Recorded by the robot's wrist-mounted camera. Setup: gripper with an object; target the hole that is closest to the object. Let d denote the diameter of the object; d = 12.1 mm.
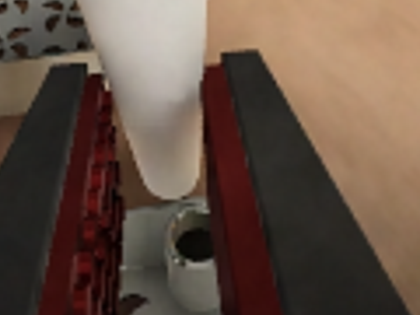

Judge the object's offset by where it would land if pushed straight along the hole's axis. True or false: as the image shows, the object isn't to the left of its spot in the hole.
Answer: False

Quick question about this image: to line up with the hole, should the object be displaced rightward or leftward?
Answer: It should be displaced rightward.

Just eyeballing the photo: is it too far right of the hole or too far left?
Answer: It's too far left.

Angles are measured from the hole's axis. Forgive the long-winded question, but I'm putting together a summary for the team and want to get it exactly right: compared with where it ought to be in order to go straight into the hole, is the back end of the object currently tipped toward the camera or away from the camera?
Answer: Toward

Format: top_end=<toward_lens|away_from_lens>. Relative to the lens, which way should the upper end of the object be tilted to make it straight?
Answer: top_end=away_from_lens

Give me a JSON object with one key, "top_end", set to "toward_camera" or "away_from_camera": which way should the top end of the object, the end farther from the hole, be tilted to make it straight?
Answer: {"top_end": "away_from_camera"}
